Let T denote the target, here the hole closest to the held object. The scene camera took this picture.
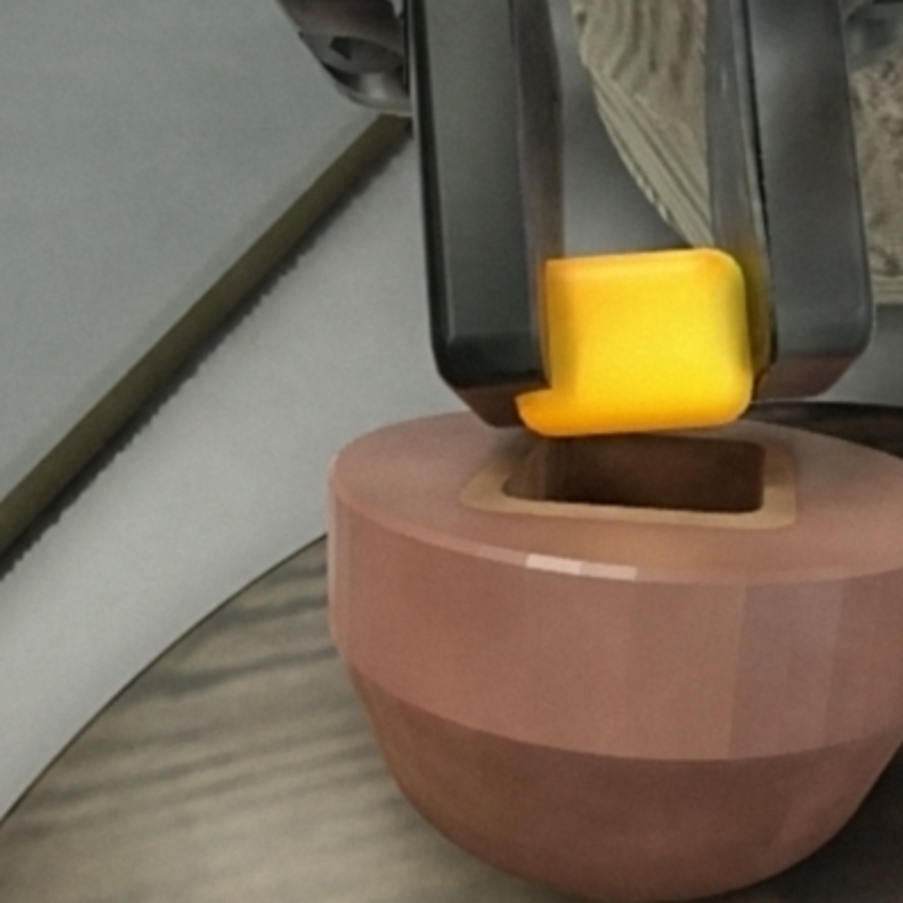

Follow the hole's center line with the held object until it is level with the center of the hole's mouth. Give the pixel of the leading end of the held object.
(648, 465)
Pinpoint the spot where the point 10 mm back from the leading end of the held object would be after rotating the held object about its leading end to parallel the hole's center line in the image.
(662, 287)
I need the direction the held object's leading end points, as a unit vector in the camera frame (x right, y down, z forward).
[0.09, 0.98, 0.17]
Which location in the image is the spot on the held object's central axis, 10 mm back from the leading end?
(641, 287)
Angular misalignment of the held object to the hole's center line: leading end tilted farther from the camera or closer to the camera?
Closer
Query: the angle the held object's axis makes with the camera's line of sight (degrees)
83°
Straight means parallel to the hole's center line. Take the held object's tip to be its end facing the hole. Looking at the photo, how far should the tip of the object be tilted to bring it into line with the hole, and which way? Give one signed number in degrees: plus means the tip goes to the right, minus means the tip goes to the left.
-9°
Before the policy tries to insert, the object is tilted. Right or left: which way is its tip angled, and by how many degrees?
Right, 9 degrees
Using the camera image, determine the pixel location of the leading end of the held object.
(651, 419)
